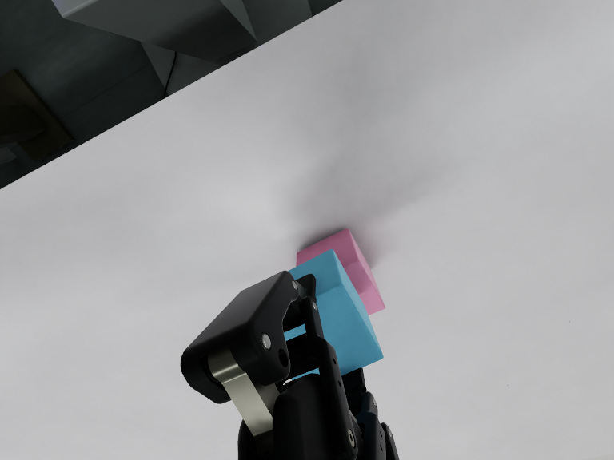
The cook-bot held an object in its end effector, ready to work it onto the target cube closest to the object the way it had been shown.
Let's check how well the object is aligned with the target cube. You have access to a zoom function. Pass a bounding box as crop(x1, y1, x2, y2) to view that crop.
crop(180, 120, 450, 390)
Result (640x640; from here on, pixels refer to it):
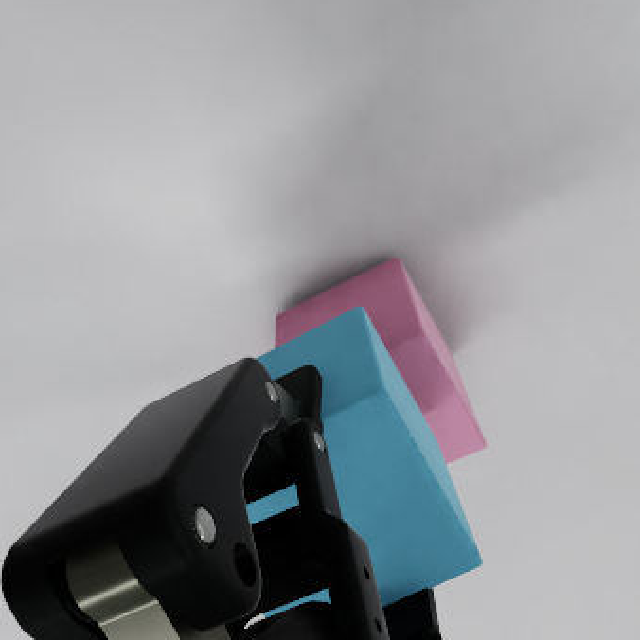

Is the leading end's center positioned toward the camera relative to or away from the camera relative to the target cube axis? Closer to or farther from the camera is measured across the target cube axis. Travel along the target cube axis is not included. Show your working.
Leading end at (323, 412), target cube at (383, 426)
Gap along the axis ≈ 10.3 mm
Pushed straight on, it lands at (322, 394)
Its miss has a component of 39.0 px toward the camera
Scale that way ≈ 2.14 px/mm
Offset = 39.0 / 2.14 = 18.2 mm
So: toward

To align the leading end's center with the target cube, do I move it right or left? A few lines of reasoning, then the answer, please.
Leading end at (323, 412), target cube at (383, 426)
Gap along the axis ≈ 10.3 mm
Pushed straight on, it lands at (322, 394)
Its miss has a component of 55.7 px left
Scale that way ≈ 2.72 px/mm
Offset = 55.7 / 2.72 = 20.5 mm
So: right

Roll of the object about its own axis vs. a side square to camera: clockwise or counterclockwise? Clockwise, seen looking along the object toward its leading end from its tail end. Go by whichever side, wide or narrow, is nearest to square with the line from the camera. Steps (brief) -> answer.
Across its leading end, its midline runs from (249, 449) to (401, 375)
Square to the camera, that would run from (238, 419) to (409, 406)
So it's rolled about 24° counterclockwise
So: counterclockwise

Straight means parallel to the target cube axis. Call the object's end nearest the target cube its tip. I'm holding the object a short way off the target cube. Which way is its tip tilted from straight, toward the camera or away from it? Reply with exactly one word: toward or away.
away

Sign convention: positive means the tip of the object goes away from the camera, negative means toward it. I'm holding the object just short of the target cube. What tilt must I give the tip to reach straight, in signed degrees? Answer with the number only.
-11

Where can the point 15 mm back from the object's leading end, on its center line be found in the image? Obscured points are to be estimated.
(325, 435)

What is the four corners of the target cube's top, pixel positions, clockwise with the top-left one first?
(271, 401), (424, 332), (489, 449), (347, 506)

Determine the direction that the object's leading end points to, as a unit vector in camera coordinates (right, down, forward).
[-0.01, -0.28, 0.96]

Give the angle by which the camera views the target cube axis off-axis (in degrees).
42°

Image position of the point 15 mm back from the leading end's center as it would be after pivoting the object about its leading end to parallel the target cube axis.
(326, 443)
